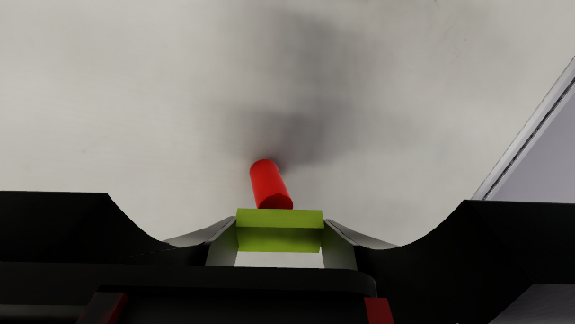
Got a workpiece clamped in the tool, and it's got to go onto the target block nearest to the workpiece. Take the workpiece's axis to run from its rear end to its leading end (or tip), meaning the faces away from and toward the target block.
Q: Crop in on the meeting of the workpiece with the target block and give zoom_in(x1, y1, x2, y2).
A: zoom_in(200, 160, 330, 290)
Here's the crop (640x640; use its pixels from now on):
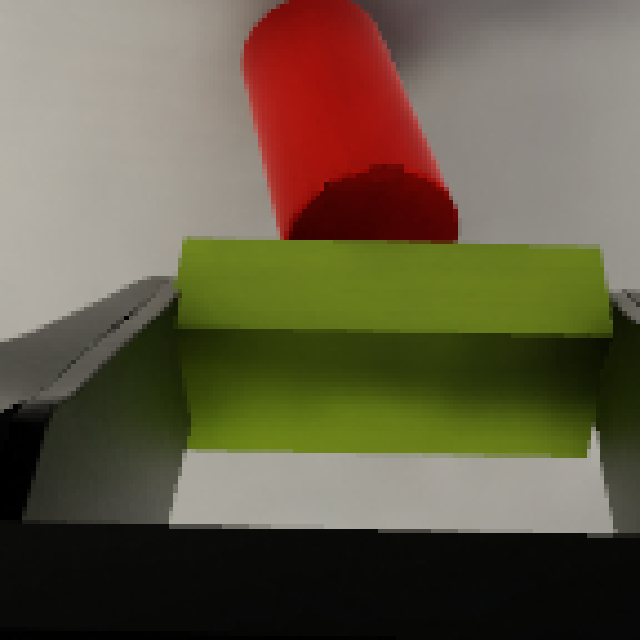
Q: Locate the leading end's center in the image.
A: (391, 306)
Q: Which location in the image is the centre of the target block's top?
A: (373, 241)
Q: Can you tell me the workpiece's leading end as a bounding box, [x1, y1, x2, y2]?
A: [183, 235, 602, 369]
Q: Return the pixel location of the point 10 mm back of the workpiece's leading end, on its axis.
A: (389, 374)
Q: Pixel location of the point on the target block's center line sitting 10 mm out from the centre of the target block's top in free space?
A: (388, 289)
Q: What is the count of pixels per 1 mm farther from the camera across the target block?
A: 5.7
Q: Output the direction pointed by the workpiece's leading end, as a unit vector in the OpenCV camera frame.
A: [-0.01, -0.63, 0.78]
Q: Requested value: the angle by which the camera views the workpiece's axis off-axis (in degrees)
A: 53
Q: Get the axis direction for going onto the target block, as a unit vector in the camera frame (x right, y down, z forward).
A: [-0.25, -0.46, 0.85]
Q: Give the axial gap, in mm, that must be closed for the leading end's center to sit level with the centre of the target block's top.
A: 13 mm
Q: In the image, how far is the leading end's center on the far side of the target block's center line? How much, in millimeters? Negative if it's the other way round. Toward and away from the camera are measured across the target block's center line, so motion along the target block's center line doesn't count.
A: 0
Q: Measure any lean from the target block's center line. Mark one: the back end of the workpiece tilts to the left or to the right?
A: left
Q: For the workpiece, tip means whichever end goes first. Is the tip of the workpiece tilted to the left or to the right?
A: The tip is tilted to the right.
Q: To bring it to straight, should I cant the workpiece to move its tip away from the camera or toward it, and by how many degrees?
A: Tip away from the camera, 8°
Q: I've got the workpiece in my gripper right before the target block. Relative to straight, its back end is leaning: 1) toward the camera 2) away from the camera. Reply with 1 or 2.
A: 2
